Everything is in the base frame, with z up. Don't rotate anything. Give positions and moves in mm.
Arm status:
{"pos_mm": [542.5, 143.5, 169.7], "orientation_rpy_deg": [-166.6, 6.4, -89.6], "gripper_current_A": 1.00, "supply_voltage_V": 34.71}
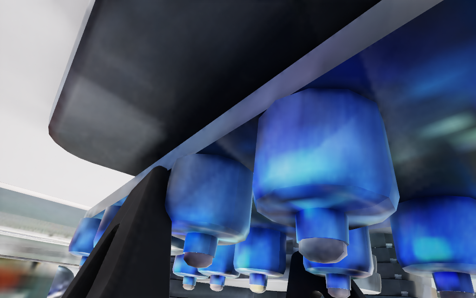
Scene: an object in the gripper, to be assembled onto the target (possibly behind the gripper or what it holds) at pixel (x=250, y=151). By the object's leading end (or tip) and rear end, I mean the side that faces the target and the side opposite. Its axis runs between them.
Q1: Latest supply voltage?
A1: 34.71 V
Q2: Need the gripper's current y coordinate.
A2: 143.5
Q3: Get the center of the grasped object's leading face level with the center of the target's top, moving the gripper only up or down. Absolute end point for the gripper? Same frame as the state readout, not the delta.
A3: [542.5, 143.5, 153.5]
